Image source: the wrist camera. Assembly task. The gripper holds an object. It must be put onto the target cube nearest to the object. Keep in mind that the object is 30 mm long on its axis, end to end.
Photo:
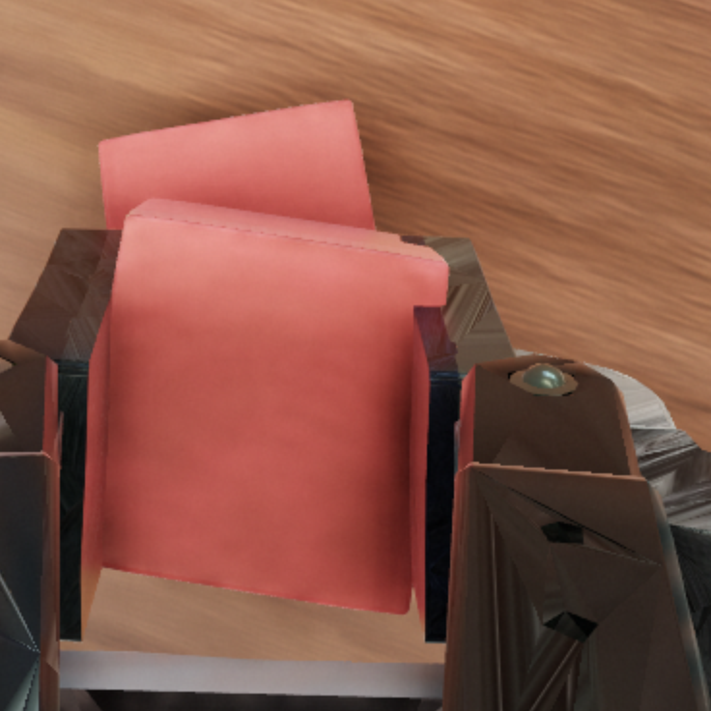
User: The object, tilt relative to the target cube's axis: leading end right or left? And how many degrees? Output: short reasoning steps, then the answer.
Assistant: Leading end at (264, 357)
30 mm back along its center line: (262, 415)
If it were straight, that would be at (258, 404)
The difference has a component of 4.0 px right
At about 11.66 px/mm, that's 4.0 / 11.66 = 0.3 mm
Its rear end leans asin(0.3 / 30) = 1° that way, so its leading end points left
So: Left, 1 degree
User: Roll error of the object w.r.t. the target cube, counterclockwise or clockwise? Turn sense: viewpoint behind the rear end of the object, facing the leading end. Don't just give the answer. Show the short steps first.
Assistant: Across its leading end, its midline runs from (127, 335) to (402, 379)
Matched to the target cube, that would run from (126, 380) to (401, 334)
So it's rolled about 18° clockwise
So: Clockwise
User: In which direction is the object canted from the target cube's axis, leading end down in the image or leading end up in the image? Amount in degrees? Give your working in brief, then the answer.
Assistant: Leading end at (264, 357)
30 mm back along its center line: (262, 415)
If it were straight, that would be at (258, 404)
The difference has a component of 10.9 px down in the image
At about 12.63 px/mm, that's 10.9 / 12.63 = 0.9 mm
Its rear end leans asin(0.9 / 30) = 2° that way, so its leading end points up in the image
So: Up, 2 degrees
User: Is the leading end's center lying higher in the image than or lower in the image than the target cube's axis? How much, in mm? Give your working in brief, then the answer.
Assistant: Leading end at (264, 357), target cube at (245, 259)
Gap along the axis ≈ 0.7 mm
Pushed straight on, it lands at (264, 356)
Its miss has a component of 96.6 px down in the image
Scale that way ≈ 10.06 px/mm
Offset = 96.6 / 10.06 = 9.6 mm
So: Lower, 9.6 mm
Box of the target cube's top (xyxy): [93, 96, 403, 432]
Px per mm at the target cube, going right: 9.4
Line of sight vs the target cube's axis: 4 degrees
